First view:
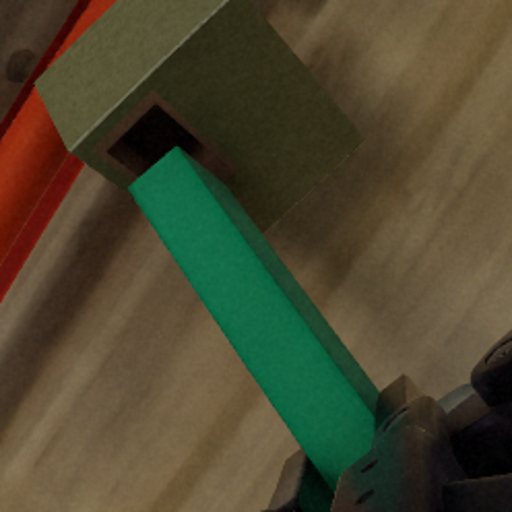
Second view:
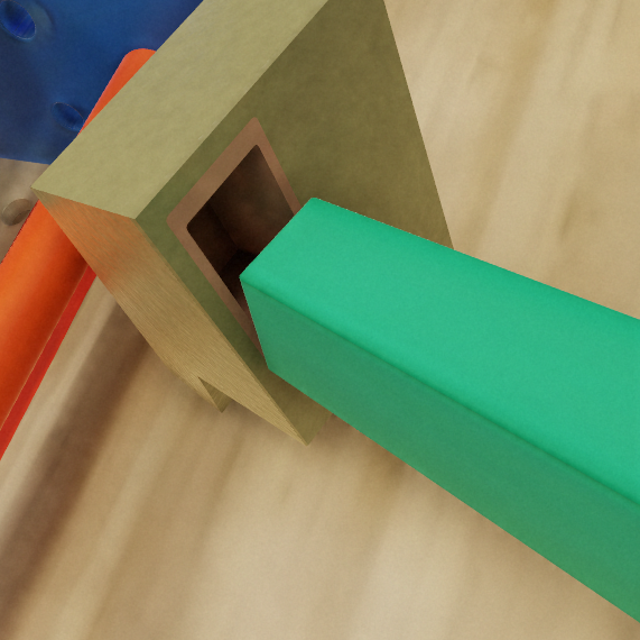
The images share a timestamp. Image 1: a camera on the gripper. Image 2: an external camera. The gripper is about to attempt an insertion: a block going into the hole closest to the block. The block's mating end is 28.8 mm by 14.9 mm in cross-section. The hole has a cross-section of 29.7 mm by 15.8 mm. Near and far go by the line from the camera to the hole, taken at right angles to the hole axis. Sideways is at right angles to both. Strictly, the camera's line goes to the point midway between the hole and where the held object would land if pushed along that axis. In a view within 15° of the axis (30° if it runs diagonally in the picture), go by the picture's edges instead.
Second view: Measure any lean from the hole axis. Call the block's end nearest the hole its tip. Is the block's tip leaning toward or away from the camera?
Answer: It's leaning toward the camera.
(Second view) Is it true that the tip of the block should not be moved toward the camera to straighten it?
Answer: Yes
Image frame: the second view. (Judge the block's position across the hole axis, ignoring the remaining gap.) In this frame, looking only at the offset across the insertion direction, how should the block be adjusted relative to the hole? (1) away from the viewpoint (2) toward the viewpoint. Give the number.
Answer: 2
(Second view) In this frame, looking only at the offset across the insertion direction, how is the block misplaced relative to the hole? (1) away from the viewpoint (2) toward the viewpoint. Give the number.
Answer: 1
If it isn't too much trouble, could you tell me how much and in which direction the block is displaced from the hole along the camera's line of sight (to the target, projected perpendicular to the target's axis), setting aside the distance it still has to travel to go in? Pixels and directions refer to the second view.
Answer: 2.7 mm away from the camera
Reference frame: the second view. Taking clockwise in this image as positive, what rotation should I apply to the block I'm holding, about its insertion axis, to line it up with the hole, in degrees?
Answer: -2.2°
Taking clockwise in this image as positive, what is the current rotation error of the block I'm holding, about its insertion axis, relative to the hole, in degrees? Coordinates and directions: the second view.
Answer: +2.2°
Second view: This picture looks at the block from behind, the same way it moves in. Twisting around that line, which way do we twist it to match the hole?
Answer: Counterclockwise.
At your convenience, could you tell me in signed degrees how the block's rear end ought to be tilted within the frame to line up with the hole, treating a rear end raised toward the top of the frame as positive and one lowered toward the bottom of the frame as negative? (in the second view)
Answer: +9.3°
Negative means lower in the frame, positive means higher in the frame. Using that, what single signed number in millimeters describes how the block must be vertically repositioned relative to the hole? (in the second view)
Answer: +4.4 mm
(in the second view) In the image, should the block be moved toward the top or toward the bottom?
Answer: Top
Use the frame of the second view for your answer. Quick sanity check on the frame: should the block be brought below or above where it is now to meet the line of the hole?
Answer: Above
